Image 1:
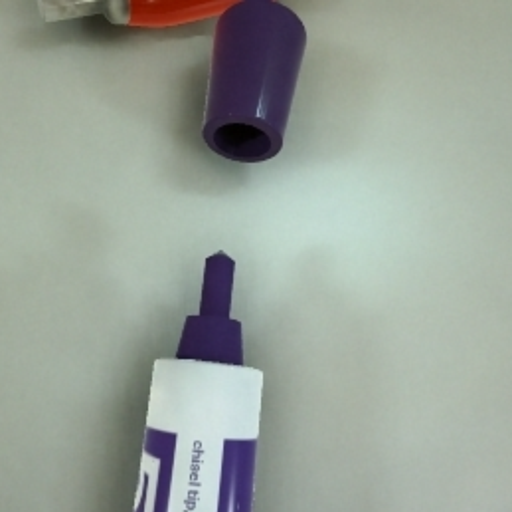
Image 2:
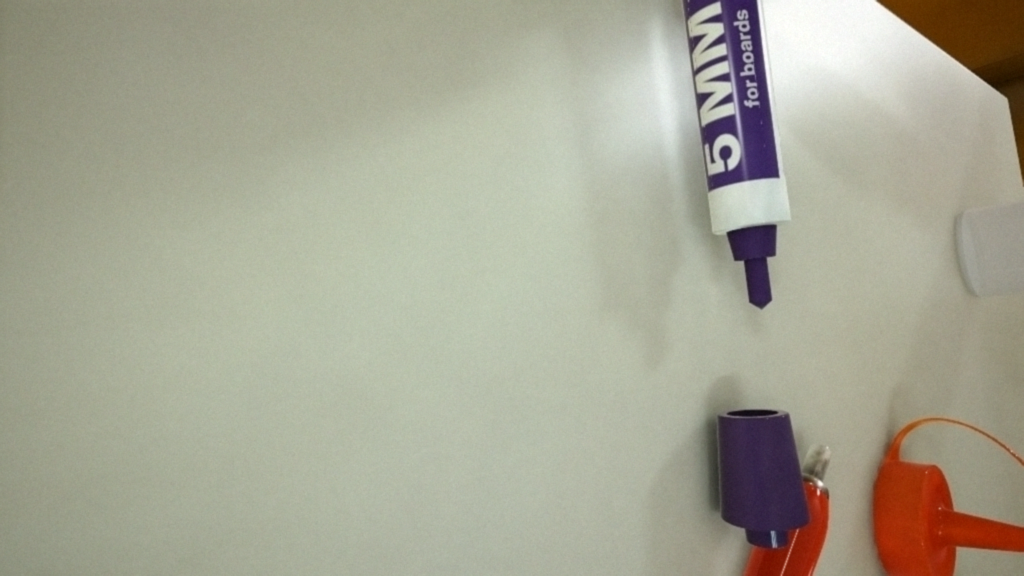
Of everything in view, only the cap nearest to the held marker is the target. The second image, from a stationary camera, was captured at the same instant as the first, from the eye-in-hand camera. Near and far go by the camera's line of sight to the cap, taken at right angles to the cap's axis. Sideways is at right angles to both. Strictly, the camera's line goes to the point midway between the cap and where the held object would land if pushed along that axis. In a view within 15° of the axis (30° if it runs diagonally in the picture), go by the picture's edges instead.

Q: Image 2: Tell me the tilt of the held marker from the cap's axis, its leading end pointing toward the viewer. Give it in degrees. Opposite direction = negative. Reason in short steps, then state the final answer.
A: Leading end at (761, 309)
50 mm back along its center line: (734, 98)
If it were straight, that would be at (736, 103)
The difference has a component of 5.2 px toward the viewer
At about 1.55 px/mm, that's 5.2 / 1.55 = 3.4 mm
Its rear end leans asin(3.4 / 50) = 4° that way, so its leading end points away from the viewer
Final answer: -4

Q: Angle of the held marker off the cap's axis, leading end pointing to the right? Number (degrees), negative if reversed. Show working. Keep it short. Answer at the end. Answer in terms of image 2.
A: Leading end at (761, 309)
50 mm back along its center line: (734, 98)
If it were straight, that would be at (736, 103)
The difference has a component of 1.9 px to the left
At about 4.6 px/mm, that's 1.9 / 4.6 = 0.4 mm
Its rear end leans asin(0.4 / 50) = 0° that way
Final answer: 0

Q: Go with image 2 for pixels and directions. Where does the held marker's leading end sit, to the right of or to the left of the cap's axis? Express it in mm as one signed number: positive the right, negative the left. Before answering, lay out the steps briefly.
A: Leading end at (761, 309), cap at (752, 413)
Gap along the axis ≈ 23.6 mm
Pushed straight in, it lands at (774, 413)
Its miss has a component of 22.6 px to the right
Scale that way ≈ 4.73 px/mm
Offset = 22.6 / 4.73 = 4.8 mm
Final answer: 4.8

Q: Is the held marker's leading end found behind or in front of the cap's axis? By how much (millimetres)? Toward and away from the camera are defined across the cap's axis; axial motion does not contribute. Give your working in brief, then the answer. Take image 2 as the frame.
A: Image 2: leading end at (761, 309), cap at (752, 413)
Image 1: leading end at (221, 249), cap at (241, 141)
Let g be the gap along the axis, d the offset away from image 2's camera, and s the offset to the right in image 2
s ≈ 4.8 mm
In image 2 it looks 23.2 mm out along the axis: 0.99 g + 0.14 d = 23.2
In image 1 it looks -0.2 mm across the axis (right is positive): -0.97 d - 0.23 s = -0.2
Solving: g = 23.6 mm, d = -0.9 mm
Final answer: 0.9 mm in front
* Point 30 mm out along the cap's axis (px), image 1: (214, 292)
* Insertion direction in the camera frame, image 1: [0.17, -0.96, 0.23]
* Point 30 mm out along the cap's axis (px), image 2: (736, 285)
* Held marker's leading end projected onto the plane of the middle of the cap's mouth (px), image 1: (243, 126)
